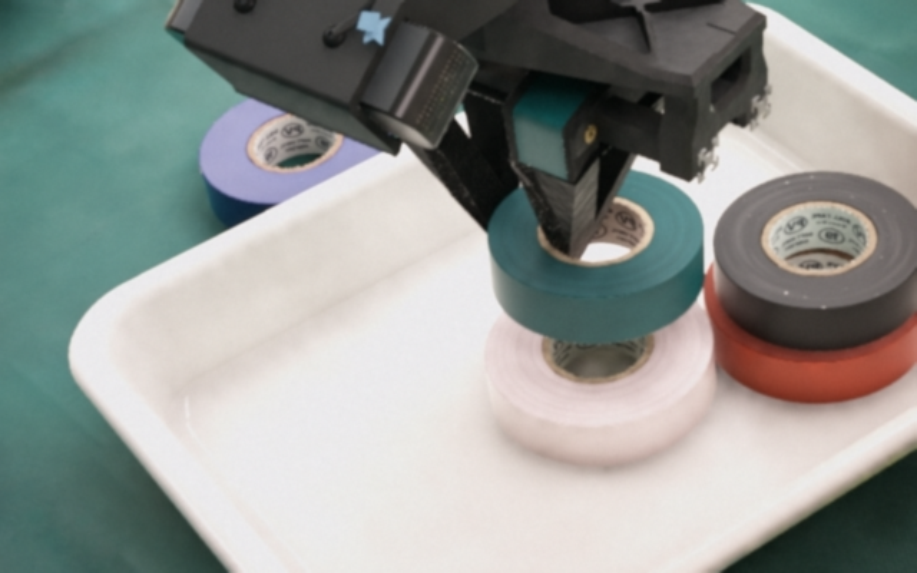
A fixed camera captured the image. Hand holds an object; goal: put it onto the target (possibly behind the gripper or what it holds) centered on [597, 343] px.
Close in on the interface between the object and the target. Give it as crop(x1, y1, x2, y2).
crop(420, 120, 830, 530)
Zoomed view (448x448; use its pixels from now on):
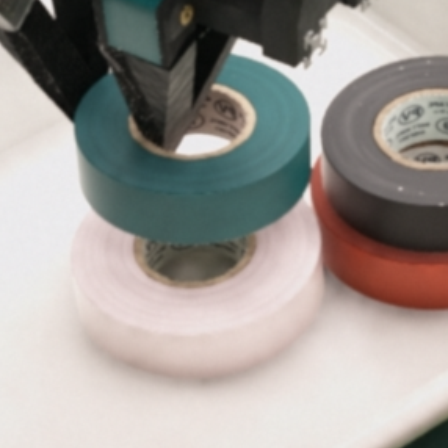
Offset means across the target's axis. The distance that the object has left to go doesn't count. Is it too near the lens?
No
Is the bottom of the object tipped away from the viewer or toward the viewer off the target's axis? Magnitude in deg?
toward, 3 deg
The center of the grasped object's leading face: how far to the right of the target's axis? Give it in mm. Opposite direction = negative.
2.5
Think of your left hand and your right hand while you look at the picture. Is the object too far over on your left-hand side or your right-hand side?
It's too far over on the right-hand side.
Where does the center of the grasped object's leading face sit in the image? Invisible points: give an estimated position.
(194, 169)
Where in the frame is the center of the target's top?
(194, 244)
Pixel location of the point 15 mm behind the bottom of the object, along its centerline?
(192, 129)
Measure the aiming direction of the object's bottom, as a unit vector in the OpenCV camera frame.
[0.08, 0.78, 0.62]
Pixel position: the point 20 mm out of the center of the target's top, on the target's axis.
(188, 195)
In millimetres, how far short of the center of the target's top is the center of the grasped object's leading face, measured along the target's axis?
20.4 mm
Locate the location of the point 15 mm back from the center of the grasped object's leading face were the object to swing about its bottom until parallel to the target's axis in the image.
(190, 131)
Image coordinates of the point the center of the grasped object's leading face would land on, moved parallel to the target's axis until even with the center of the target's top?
(199, 219)
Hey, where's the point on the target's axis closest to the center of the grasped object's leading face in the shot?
(188, 193)
